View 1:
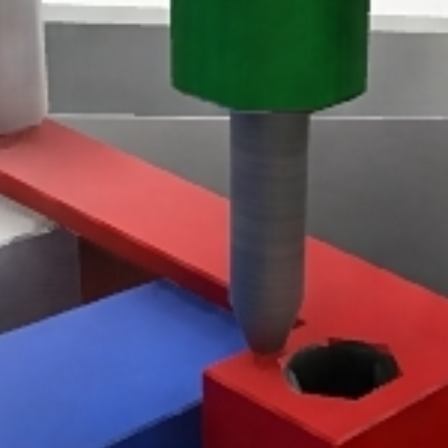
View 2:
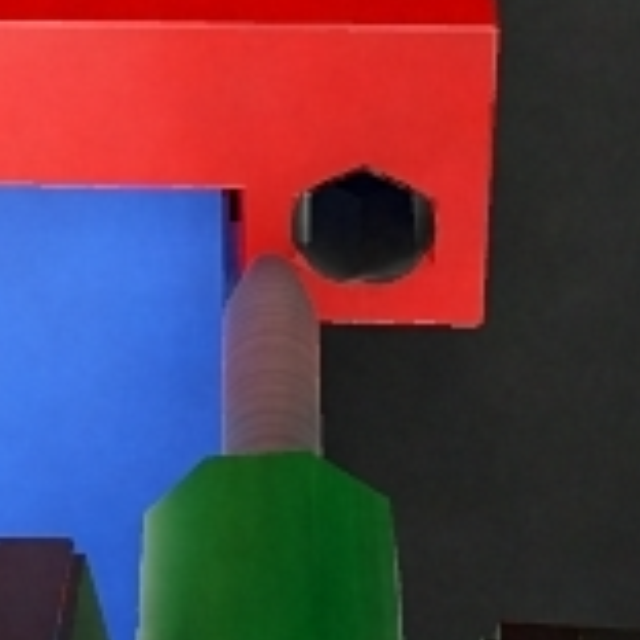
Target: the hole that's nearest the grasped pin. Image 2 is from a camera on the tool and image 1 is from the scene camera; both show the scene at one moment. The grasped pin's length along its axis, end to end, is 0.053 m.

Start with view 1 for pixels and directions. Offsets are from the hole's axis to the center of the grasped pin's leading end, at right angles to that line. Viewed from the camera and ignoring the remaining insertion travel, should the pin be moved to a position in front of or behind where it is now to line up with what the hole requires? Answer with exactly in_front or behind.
in_front
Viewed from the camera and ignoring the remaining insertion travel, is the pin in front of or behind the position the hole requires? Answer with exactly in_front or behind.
behind
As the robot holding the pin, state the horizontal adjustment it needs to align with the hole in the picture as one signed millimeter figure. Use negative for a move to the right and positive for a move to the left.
-6.1 mm
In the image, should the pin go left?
No
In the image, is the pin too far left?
Yes
